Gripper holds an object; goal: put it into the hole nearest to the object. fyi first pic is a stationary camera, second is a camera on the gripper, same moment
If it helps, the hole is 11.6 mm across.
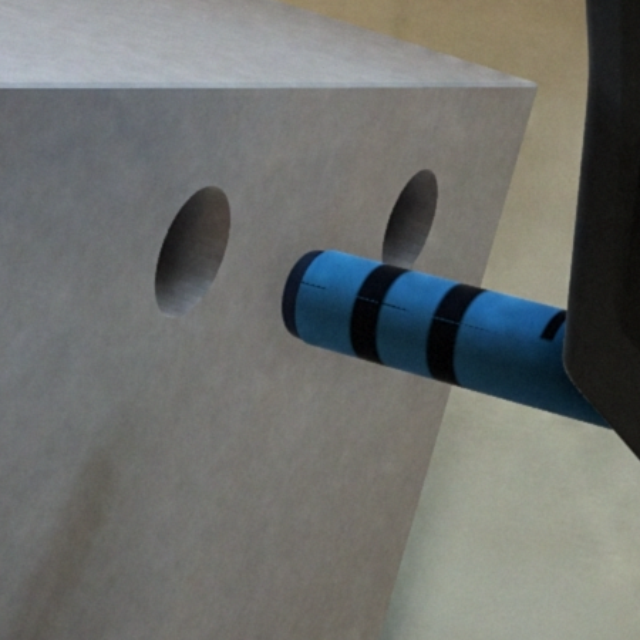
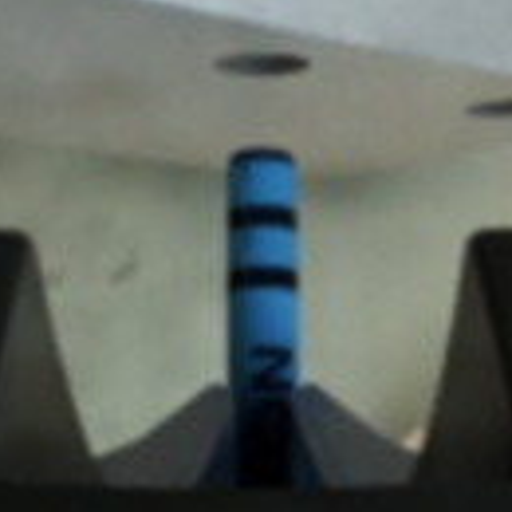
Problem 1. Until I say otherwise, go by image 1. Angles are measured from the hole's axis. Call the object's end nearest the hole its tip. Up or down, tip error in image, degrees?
Down 5°
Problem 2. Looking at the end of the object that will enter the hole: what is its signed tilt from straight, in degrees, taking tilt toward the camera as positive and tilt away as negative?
-7°
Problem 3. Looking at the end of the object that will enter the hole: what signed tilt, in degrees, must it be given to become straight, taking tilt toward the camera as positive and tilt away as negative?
7°
